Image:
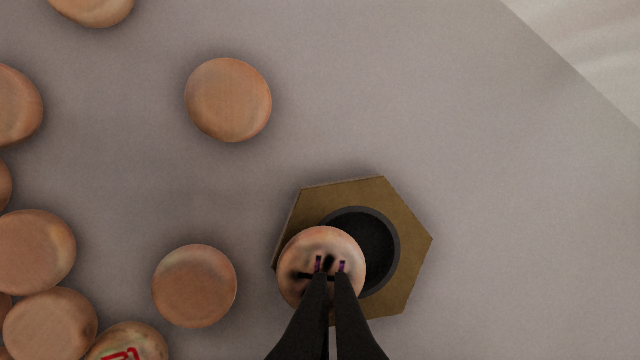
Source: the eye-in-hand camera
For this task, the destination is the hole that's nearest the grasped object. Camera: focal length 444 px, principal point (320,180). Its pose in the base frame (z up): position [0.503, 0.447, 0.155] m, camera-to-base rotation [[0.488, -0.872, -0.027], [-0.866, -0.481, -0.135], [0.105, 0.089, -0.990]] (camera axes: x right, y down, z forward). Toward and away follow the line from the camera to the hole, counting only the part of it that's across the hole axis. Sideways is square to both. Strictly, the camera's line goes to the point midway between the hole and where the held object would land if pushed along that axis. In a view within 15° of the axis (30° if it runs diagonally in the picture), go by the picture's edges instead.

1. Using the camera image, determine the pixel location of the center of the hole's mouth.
(353,253)
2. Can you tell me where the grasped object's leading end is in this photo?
(321,265)
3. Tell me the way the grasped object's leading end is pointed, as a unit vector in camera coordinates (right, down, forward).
[0.03, -0.14, 0.99]
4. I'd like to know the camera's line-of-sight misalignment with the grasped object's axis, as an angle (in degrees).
19.0°
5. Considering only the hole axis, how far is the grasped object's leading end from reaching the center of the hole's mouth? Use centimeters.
0.69 cm
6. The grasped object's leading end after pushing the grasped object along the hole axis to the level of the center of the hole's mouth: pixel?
(319,259)
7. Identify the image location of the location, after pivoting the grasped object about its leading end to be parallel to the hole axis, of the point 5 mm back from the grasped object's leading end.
(323,269)
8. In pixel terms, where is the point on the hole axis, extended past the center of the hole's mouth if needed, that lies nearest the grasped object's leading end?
(357,258)
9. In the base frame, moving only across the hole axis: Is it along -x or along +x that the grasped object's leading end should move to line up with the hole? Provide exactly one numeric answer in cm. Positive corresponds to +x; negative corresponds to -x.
0.73
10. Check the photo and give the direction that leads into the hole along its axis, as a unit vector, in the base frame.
[0.00, 0.00, -1.00]
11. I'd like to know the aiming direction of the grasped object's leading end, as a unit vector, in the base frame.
[0.11, -0.09, -0.99]
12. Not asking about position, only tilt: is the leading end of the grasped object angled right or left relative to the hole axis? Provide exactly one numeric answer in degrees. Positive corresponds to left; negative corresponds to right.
-8.3
